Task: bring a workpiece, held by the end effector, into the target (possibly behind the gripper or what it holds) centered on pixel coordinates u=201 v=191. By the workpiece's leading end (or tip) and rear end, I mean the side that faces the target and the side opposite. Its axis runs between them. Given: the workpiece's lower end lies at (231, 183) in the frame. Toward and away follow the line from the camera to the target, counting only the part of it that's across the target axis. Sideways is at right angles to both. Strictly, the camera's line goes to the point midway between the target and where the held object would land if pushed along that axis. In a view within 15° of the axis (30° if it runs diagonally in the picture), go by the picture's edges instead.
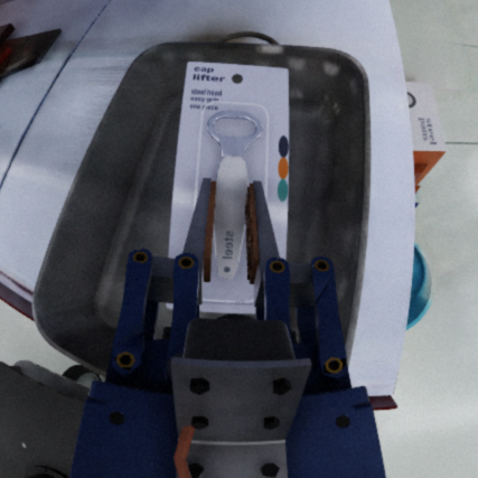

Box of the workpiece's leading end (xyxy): [165, 61, 288, 313]
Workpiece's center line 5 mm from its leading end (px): (231, 182)
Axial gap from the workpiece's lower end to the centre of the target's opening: 31.2 mm
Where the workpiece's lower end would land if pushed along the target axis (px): (239, 200)
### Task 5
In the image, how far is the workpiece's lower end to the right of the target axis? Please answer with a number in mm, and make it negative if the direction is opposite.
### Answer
19.6
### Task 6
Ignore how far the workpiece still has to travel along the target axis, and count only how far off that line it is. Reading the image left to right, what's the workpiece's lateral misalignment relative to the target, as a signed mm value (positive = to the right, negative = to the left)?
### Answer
+19.6 mm
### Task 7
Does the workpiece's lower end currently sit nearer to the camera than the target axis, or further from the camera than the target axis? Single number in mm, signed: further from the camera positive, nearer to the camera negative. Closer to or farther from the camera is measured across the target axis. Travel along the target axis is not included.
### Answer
-20.6
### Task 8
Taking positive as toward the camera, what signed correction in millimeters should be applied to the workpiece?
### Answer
-20.6 mm
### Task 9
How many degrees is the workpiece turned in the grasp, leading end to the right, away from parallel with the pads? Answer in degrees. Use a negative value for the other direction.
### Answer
0
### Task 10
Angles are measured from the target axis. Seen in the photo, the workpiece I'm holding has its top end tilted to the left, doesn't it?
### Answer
No
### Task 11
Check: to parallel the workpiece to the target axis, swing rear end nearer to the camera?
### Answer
No
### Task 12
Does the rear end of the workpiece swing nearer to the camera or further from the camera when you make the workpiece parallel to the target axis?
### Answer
Further
